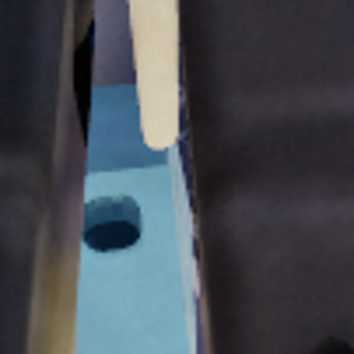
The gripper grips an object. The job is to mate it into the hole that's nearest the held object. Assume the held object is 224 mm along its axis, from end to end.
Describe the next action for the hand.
Move the object 6.8 mm left and 1.7 mm closer to the camera. Then push it straight in.

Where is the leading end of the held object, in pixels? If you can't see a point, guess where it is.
(160, 138)

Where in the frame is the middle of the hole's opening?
(110, 222)

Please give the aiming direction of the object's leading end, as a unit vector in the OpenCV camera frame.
[-0.03, 0.49, 0.87]

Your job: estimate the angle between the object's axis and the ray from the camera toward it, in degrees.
19 degrees

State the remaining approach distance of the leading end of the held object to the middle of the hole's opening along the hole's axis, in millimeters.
31.5 mm

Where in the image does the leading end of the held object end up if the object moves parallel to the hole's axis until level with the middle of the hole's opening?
(159, 208)

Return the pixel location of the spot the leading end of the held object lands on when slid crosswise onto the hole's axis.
(106, 153)

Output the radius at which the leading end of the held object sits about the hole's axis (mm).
7.0 mm
